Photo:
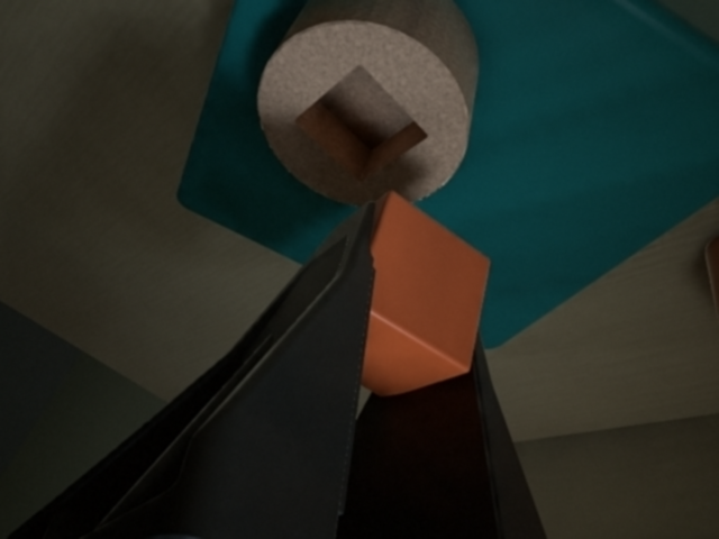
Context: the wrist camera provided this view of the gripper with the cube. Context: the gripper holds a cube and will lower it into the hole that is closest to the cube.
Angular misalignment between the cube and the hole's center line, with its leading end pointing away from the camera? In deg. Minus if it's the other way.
-6
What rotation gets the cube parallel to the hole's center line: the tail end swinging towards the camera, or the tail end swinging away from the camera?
towards
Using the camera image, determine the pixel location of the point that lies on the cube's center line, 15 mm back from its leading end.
(387, 301)
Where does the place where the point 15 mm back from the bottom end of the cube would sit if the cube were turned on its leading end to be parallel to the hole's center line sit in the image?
(392, 298)
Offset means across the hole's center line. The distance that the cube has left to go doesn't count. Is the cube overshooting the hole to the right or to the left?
right
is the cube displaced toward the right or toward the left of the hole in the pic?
toward the right
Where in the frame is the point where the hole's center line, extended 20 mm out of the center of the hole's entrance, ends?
(344, 168)
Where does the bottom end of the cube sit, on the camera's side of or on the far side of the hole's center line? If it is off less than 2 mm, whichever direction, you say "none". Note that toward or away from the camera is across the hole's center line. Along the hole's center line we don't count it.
camera's side
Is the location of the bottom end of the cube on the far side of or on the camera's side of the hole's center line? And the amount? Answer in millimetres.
7.5 mm to the camera's side
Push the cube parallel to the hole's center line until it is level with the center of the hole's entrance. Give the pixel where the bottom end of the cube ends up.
(431, 128)
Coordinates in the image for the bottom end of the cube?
(403, 250)
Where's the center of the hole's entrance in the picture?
(360, 128)
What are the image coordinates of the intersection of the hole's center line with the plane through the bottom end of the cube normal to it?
(315, 245)
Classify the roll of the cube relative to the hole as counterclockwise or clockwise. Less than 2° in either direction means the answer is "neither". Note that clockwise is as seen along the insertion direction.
counterclockwise
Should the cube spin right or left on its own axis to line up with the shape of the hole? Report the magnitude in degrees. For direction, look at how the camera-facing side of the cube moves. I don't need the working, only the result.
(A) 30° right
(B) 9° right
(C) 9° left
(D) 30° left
B
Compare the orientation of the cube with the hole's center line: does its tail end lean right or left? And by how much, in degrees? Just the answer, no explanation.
2° left
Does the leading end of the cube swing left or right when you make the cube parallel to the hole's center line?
left
